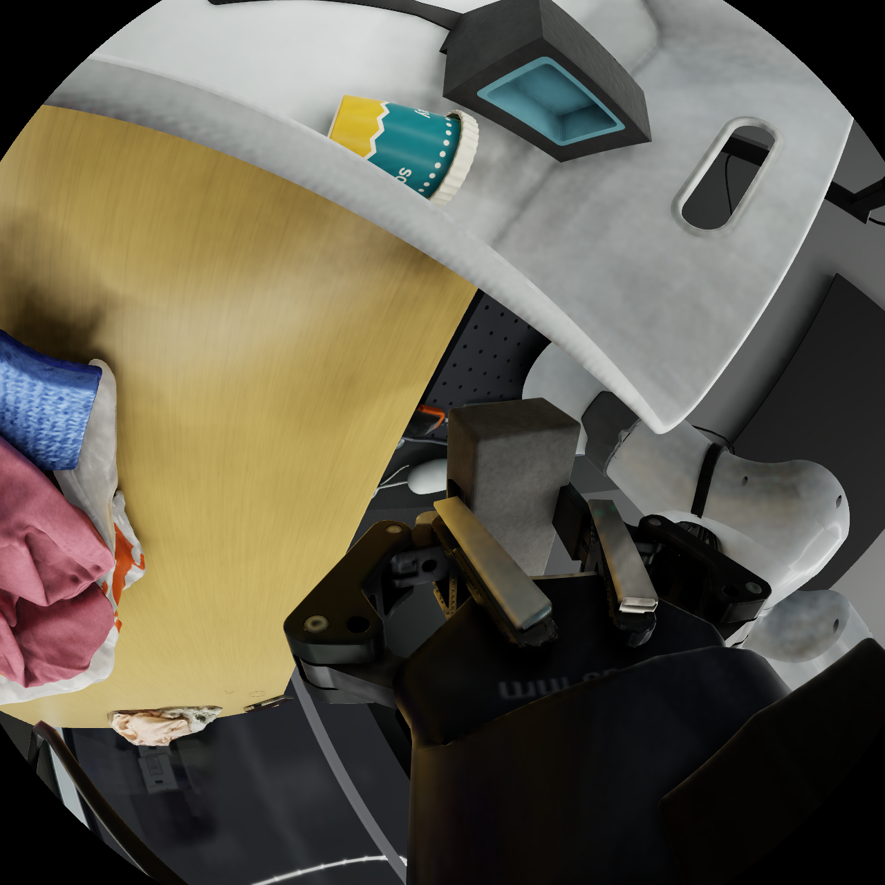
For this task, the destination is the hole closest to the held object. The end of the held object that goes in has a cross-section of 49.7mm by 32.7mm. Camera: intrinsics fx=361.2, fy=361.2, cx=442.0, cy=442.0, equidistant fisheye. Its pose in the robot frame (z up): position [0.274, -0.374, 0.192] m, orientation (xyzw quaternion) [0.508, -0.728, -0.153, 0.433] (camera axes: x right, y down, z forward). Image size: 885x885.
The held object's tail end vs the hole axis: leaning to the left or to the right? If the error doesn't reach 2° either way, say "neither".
neither
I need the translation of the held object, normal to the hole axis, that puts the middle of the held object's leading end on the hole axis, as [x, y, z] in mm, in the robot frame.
[3.6, -6.0, 11.4]
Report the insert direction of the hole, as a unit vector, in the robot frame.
[0.78, -0.42, -0.46]
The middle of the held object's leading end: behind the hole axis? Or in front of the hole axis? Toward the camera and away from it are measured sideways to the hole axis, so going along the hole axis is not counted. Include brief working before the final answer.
Leading end at (515,414), hole at (555,107)
Gap along the axis ≈ 143.3 mm
Pushed straight in, it lands at (528,113)
Its miss has a component of 6.9 px away from the viewer
Scale that way ≈ 1.21 px/mm
Offset = 6.9 / 1.21 = 5.7 mm
Final answer: Behind
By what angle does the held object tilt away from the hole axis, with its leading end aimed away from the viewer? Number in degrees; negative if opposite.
-14
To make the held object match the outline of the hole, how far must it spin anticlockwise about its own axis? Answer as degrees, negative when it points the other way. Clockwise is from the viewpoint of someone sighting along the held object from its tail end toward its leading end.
-17
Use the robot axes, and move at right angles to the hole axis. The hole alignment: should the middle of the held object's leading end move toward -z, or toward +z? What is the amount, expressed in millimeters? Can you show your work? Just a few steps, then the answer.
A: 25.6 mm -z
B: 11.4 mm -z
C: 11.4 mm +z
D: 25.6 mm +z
Move to the right ≈ 12.1 mm, along [0.00, -0.74, 0.67]
Move away from the viewer ≈ -5.7 mm, along [-0.63, -0.53, -0.58]
z: 12.1 × 0.67 + -5.7 × -0.58 = 11.4 mm
Final answer: C
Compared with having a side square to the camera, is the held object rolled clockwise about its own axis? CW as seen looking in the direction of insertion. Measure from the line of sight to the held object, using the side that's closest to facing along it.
Yes
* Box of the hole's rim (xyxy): [484, 61, 619, 142]
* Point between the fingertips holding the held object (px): (507,497)
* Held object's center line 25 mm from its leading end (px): (509,465)
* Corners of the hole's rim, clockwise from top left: (484,94), (547,61), (619,125), (560,142)
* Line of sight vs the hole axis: 51°
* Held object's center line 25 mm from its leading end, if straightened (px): (509,470)
